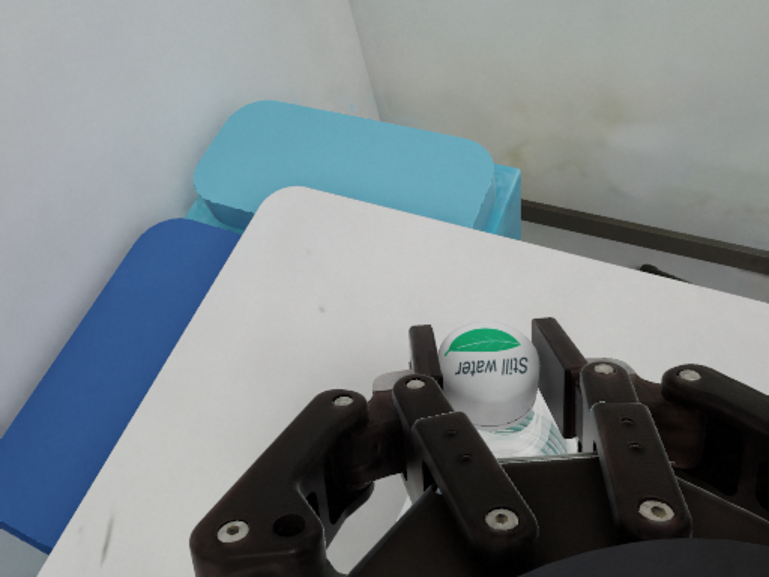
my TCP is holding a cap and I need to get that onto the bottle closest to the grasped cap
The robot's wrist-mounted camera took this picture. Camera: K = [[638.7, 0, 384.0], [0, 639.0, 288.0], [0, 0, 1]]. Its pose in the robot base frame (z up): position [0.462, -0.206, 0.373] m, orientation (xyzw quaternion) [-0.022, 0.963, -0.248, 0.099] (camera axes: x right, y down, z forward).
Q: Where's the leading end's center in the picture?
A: (485, 387)
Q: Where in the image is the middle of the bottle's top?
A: (503, 403)
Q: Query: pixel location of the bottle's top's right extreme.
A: (542, 400)
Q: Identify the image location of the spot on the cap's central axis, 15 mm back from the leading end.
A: (487, 359)
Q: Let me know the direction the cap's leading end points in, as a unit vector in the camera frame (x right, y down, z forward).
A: [0.06, 0.68, 0.73]
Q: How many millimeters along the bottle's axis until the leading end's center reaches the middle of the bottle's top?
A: 10 mm
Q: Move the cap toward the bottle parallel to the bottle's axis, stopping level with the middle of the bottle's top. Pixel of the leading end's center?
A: (486, 397)
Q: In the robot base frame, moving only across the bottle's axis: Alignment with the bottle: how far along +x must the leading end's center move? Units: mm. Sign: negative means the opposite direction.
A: -6
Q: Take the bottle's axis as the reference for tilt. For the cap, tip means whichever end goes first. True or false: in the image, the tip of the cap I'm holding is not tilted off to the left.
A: False
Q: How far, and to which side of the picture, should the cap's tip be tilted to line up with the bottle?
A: 6.8° to the right
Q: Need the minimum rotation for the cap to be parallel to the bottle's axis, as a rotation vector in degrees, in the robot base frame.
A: [-15, 5, 0]
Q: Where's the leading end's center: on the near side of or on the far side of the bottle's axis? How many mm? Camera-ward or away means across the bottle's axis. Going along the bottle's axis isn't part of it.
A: far side, 2 mm
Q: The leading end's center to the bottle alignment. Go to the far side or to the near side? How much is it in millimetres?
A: near side, 2 mm
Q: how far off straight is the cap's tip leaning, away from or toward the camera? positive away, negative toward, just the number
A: -14.0°
